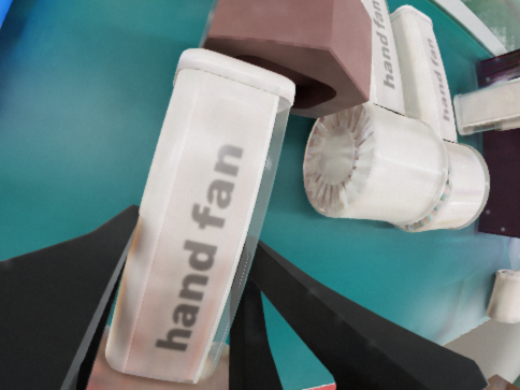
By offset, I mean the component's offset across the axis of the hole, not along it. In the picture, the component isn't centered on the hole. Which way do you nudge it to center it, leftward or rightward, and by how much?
Rightward, 14.5 mm
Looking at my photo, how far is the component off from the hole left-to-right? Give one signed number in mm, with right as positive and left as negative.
-14.5 mm
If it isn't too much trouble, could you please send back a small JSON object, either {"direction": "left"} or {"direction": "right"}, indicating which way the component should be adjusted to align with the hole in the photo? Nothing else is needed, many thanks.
{"direction": "right"}
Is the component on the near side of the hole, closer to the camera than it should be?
Yes
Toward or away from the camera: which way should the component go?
Away from the camera
